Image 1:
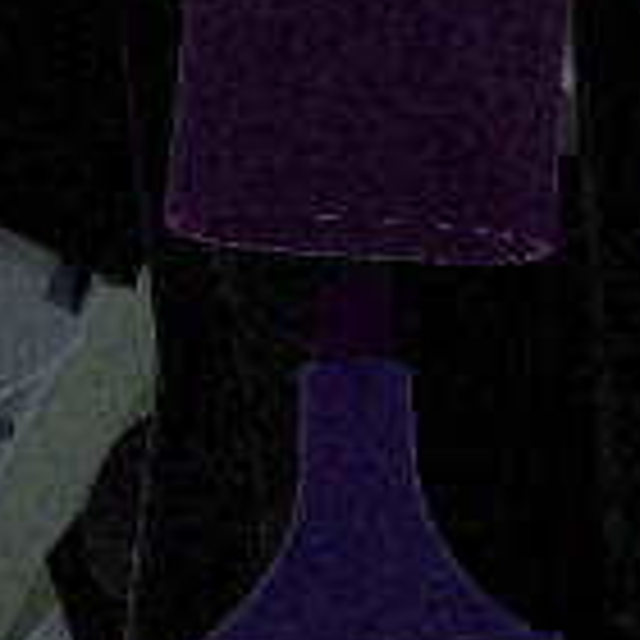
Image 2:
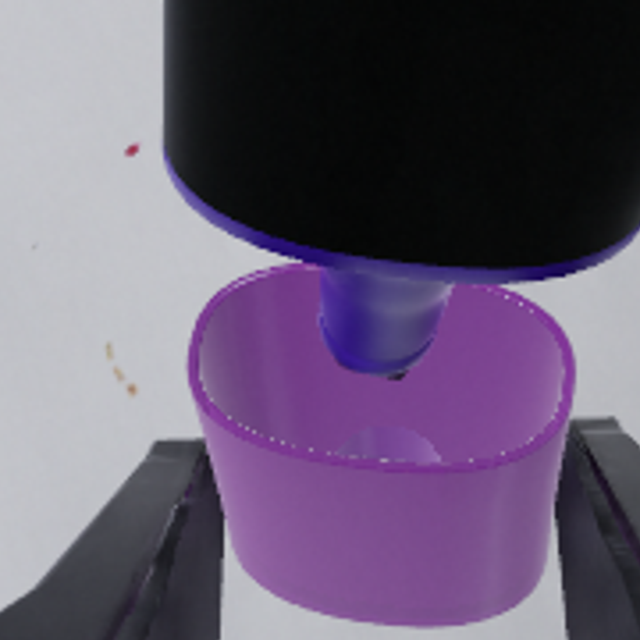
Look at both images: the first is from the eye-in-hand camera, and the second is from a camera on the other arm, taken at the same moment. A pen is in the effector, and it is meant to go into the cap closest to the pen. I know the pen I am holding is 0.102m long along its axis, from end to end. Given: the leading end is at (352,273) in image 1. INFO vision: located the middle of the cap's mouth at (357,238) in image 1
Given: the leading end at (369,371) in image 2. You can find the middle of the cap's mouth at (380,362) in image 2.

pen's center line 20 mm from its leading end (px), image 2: (400,209)
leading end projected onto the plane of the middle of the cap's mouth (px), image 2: (370,385)
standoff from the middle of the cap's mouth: 2.1 mm
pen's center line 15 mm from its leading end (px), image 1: (360,486)
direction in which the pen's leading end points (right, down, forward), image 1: [-0.04, -1.00, -0.02]

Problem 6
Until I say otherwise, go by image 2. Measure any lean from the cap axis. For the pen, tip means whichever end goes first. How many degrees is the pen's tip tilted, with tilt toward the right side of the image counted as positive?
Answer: -7°

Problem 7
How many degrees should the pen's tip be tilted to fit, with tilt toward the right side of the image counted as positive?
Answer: 7°

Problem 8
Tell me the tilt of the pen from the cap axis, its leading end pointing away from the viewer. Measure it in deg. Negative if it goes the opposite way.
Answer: 1
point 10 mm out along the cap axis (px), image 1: (345,383)
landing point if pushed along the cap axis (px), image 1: (354,243)
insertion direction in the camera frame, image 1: [0.08, -1.00, -0.04]

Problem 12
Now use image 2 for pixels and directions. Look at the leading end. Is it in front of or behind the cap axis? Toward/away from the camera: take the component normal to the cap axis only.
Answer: in front

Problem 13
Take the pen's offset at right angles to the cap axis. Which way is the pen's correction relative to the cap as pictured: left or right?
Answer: Right

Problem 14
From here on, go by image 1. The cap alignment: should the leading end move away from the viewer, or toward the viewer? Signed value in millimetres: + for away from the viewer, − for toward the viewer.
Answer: -1.9

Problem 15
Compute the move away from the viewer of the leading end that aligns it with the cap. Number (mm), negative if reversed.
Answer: -1.9
